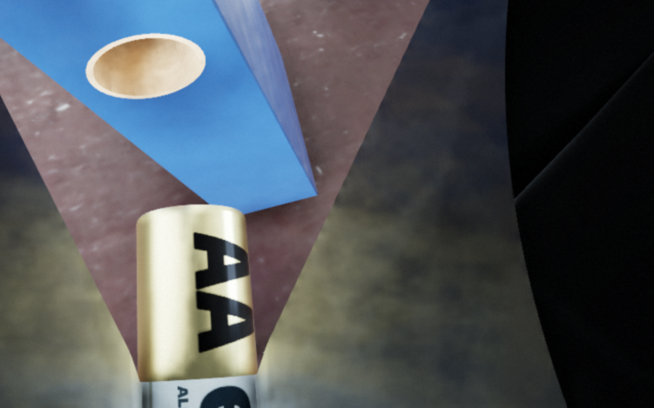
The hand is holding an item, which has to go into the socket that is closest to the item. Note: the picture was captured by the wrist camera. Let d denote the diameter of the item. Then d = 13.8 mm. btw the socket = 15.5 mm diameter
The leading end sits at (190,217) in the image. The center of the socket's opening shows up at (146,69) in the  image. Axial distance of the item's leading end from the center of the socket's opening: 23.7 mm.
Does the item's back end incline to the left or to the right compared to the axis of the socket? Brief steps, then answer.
Leading end at (190,217)
20 mm back along its center line: (198,389)
If it were straight, that would be at (218,386)
The difference has a component of 19.5 px to the left
At about 8.86 px/mm, that's 19.5 / 8.86 = 2.2 mm
Its back end leans asin(2.2 / 20) = 6° that way, so its leading end points to the right
=> left
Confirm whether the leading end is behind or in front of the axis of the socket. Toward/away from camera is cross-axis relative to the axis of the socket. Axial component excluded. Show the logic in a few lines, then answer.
Leading end at (190,217), socket at (146,69)
Gap along the axis ≈ 23.7 mm
Pushed straight in, it lands at (165,60)
Its miss has a component of 5.7 px toward the viewer
Scale that way ≈ 3.68 px/mm
Offset = 5.7 / 3.68 = 1.5 mm
=> in front
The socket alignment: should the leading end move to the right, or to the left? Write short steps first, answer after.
Leading end at (190,217), socket at (146,69)
Gap along the axis ≈ 23.7 mm
Pushed straight in, it lands at (165,60)
Its miss has a component of 20.1 px to the right
Scale that way ≈ 6.9 px/mm
Offset = 20.1 / 6.9 = 2.9 mm
=> left
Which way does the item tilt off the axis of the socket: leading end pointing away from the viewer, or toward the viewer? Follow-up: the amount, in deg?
toward, 3 degrees
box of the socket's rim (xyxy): [92, 38, 198, 95]
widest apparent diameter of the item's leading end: 109 px
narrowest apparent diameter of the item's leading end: 26 px
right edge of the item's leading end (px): (245,214)
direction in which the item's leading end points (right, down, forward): [-0.06, -0.93, 0.37]
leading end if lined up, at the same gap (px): (168,224)
